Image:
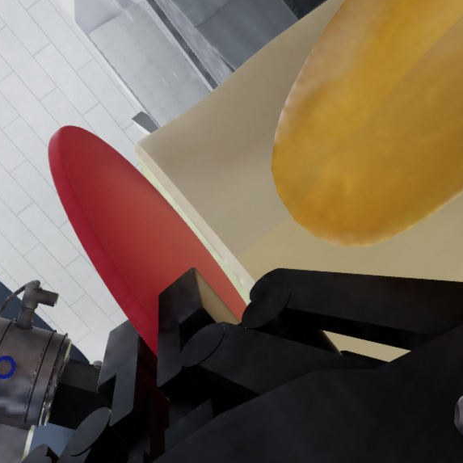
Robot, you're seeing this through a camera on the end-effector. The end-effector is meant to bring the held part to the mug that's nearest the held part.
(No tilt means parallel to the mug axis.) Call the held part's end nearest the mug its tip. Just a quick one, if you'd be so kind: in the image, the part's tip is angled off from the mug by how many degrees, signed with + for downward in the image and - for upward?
+2°

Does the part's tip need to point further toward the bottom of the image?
No

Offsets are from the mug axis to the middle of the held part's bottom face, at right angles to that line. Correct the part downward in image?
Yes

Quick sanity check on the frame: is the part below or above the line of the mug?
Above

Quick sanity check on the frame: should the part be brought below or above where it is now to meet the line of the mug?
Below

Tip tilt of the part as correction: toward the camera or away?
As correction, the tip should be tilted 8° away from the camera.
